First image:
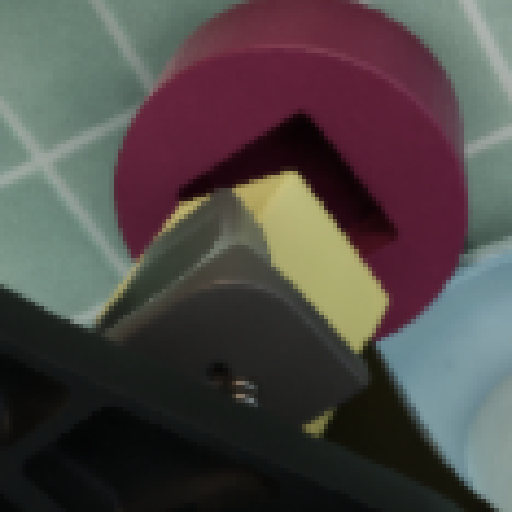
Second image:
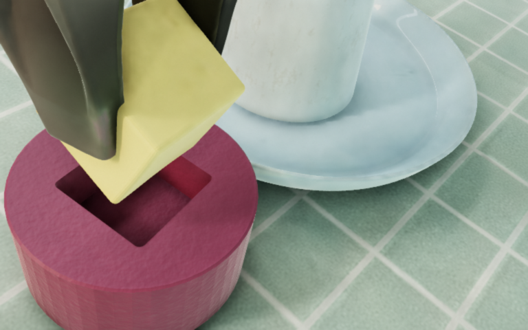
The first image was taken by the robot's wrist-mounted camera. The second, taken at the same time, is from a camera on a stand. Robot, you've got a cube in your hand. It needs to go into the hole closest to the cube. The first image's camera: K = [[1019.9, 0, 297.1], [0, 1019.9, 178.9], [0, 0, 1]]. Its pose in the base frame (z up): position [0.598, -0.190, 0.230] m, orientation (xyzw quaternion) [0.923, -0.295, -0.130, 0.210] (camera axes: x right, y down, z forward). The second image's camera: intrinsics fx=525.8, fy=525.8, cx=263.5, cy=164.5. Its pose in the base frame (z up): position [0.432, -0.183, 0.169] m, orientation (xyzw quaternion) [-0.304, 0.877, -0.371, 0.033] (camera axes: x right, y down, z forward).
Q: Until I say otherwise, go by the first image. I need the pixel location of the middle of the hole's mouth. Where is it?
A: (287, 213)

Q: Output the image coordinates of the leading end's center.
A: (282, 252)

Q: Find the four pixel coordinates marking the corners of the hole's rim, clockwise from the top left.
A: (173, 192), (303, 107), (403, 235), (273, 308)

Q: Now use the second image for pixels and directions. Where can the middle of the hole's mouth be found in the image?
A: (137, 181)

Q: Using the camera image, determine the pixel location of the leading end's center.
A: (121, 128)

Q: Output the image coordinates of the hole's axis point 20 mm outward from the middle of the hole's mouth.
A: (137, 137)

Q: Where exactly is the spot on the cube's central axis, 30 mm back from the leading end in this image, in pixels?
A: (156, 74)

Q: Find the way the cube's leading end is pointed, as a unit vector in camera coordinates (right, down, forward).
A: [-0.49, 0.39, 0.78]

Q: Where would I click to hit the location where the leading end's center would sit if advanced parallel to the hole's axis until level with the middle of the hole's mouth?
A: (123, 178)

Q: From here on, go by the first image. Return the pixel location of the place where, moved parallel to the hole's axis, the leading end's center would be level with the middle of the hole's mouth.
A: (296, 197)

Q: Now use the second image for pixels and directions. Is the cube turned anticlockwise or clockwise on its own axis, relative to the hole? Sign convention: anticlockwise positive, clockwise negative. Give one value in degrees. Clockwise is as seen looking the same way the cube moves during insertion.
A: -3

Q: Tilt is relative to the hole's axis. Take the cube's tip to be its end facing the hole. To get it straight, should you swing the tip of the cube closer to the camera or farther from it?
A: closer

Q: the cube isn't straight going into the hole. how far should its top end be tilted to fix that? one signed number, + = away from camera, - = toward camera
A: +18°

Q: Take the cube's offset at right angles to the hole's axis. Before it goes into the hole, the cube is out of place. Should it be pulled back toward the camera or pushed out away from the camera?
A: Pulled back

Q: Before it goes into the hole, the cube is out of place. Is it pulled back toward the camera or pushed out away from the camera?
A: Pushed out

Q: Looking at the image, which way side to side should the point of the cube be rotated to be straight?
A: Right

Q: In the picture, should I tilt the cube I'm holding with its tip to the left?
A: No

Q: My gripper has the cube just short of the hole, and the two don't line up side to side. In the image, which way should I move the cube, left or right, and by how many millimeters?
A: Right, 4 mm

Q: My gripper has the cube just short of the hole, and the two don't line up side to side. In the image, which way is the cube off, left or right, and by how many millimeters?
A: Left, 4 mm

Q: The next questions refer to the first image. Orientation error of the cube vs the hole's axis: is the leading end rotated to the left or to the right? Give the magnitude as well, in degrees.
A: Right, 16 deg
